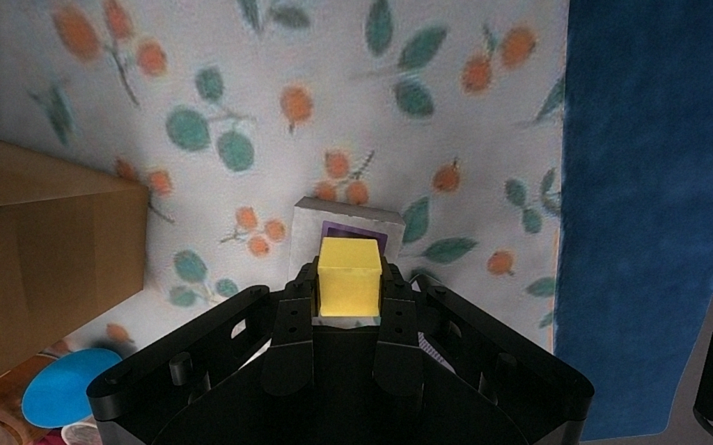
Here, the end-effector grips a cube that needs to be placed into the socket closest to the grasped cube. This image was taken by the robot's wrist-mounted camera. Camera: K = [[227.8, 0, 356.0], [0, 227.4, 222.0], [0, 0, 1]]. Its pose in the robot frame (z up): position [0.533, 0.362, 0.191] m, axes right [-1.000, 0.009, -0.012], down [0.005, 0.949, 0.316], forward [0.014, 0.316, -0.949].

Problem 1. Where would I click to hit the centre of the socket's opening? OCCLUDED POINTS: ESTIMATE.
(350, 257)

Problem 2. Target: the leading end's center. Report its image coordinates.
(350, 260)

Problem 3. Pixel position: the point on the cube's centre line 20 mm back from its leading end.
(350, 278)

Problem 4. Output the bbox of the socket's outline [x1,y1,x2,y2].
[321, 227, 382, 284]

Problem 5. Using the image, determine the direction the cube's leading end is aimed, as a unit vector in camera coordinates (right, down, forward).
[-0.01, -0.42, 0.91]

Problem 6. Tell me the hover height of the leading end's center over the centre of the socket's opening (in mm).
12.6

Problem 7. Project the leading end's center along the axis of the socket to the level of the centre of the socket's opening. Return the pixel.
(351, 252)

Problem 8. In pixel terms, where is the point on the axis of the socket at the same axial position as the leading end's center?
(350, 265)

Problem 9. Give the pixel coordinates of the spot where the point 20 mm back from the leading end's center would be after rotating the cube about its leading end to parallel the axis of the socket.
(349, 275)

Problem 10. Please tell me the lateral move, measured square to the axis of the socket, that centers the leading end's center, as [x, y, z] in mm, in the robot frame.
[0.4, 3.8, 0.0]

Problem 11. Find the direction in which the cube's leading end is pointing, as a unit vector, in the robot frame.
[0.02, -0.11, -0.99]

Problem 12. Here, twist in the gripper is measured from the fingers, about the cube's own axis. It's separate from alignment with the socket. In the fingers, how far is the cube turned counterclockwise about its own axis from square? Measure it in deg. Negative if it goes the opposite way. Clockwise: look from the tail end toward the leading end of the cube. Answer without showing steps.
+1

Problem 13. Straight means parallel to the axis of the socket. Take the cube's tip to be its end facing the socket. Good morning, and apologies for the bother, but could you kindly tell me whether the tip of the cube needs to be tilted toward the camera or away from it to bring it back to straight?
Away

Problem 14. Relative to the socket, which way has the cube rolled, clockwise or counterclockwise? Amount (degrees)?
10 degrees counterclockwise

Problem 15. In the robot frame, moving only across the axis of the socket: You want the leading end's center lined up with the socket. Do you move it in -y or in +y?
+y

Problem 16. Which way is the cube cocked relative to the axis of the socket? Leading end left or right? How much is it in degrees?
2 degrees left

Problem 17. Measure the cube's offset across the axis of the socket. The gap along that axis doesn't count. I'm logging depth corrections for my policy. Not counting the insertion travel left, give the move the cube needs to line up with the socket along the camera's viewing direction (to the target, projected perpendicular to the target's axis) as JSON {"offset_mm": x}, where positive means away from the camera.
{"offset_mm": 3.8}

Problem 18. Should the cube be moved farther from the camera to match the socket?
Yes
